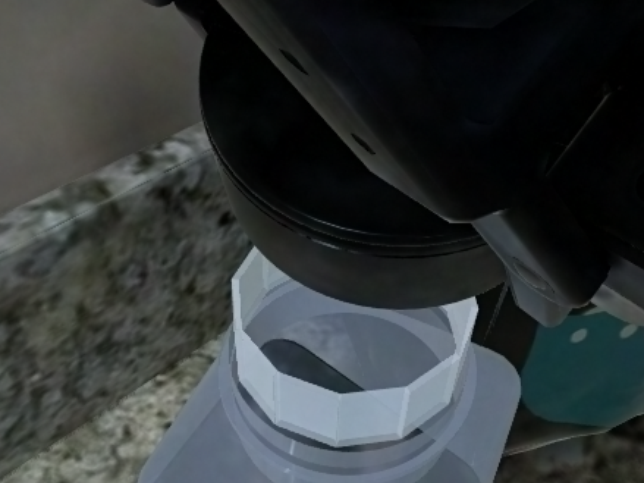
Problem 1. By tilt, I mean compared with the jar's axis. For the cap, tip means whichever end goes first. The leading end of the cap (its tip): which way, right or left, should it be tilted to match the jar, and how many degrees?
Left, 3°
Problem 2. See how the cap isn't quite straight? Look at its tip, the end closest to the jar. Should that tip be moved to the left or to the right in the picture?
Left
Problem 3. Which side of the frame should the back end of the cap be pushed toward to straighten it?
Right
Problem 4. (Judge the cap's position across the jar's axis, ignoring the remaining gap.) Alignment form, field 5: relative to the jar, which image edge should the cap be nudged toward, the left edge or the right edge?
Left edge
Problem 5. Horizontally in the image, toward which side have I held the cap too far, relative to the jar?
The right.
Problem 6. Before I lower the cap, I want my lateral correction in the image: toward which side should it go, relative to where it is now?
The left.
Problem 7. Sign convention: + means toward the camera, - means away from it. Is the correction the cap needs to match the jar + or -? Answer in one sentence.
The correction is -.
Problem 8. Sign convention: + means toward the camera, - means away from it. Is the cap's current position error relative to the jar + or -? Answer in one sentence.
The error is +.
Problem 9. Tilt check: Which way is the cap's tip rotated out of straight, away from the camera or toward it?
The tip is rotated 16° away from the camera.
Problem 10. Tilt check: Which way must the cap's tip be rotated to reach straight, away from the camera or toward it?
The tip must be rotated 16° toward the camera.
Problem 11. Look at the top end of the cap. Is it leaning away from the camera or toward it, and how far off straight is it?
Toward the camera, 16 degrees
